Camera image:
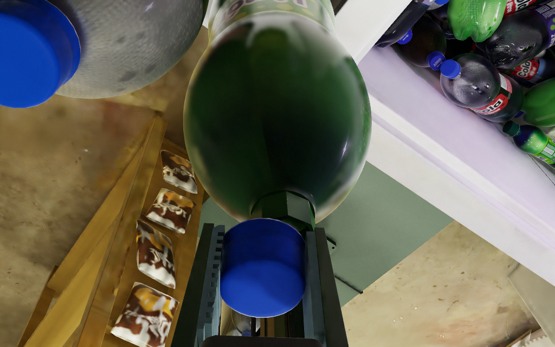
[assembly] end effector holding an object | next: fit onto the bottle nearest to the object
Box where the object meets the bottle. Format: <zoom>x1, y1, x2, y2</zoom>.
<zoom>160, 147, 360, 347</zoom>
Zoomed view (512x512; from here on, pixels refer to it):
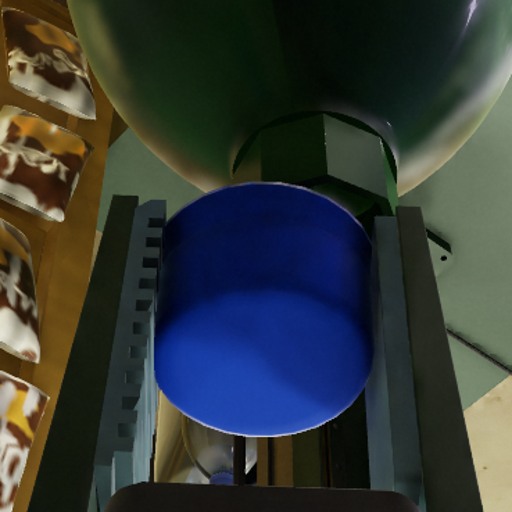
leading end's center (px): (263, 268)
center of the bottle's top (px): (318, 244)
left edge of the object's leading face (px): (151, 270)
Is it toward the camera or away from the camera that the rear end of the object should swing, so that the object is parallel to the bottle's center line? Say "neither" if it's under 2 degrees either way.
neither
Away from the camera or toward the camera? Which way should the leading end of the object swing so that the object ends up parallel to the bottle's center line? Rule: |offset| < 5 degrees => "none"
none
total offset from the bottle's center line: 8 mm
